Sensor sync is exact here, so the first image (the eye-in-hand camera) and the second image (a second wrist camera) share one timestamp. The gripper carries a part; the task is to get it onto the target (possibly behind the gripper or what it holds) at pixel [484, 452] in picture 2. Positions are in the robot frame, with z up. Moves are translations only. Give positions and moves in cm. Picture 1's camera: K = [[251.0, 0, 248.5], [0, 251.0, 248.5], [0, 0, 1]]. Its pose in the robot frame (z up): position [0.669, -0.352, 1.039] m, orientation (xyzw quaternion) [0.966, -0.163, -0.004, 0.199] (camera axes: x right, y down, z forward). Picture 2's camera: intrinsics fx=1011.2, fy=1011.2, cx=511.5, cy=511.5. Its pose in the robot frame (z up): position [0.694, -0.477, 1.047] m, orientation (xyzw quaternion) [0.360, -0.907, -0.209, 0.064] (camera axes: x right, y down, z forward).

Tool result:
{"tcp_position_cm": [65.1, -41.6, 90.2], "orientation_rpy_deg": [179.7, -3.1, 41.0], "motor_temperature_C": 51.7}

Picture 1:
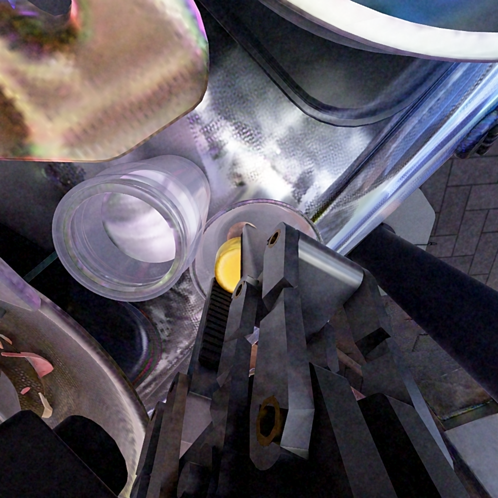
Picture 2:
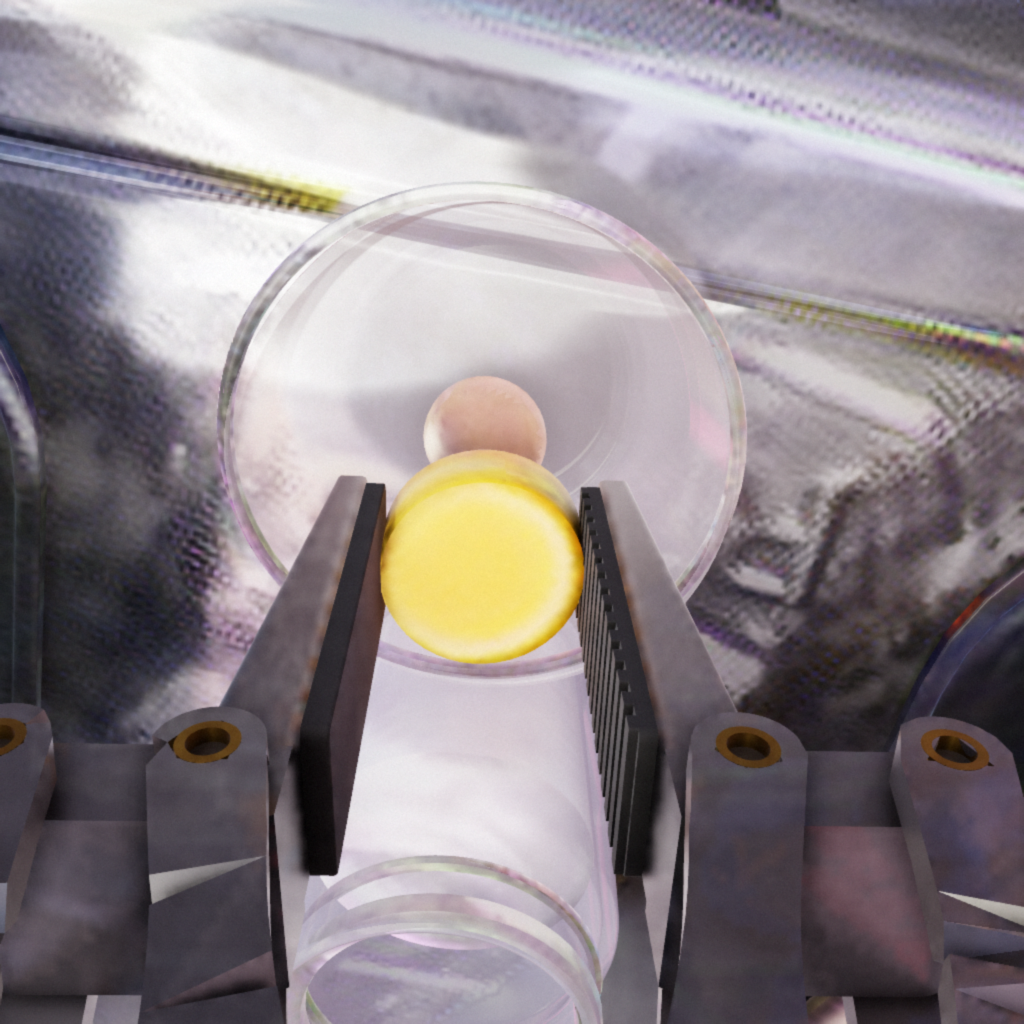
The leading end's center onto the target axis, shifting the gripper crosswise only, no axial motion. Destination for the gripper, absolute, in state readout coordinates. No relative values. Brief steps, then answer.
Now at [65.1, -41.6, 90.2]
Move by [0.3, -0.1, 0.0]
x: 65.1 + 0.3 = 65.4
y: -41.6 - 0.1 = -41.7
z: 90.2 + 0.0 = 90.2
Answer: [65.4, -41.7, 90.2]
